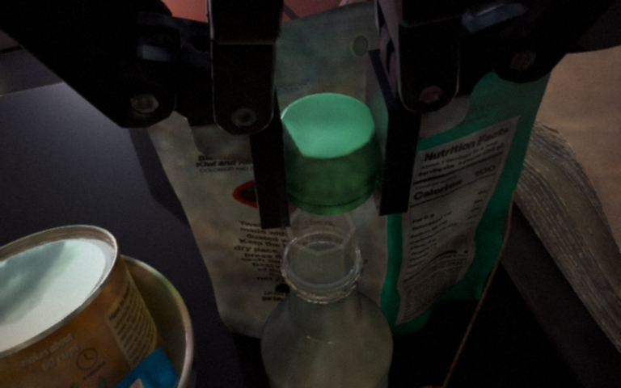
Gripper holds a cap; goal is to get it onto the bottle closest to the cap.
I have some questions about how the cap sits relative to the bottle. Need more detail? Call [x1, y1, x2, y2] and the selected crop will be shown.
[200, 30, 470, 300]
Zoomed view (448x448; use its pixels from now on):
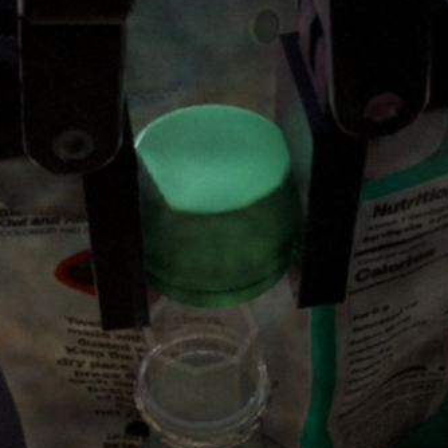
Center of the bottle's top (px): (199, 327)
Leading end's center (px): (212, 248)
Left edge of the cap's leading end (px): (132, 252)
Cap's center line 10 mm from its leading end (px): (211, 201)
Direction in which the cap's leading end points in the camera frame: [0.04, 0.68, 0.73]
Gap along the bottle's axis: 28.0 mm
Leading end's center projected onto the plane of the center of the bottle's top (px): (217, 357)
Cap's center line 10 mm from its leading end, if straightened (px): (211, 202)
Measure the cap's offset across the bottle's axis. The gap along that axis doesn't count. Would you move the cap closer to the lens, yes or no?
No
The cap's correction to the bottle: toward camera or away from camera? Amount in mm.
Away from camera, 7.0 mm.
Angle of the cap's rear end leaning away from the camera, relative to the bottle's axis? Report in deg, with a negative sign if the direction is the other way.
1
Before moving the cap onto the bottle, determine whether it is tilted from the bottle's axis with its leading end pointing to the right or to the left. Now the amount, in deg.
0°
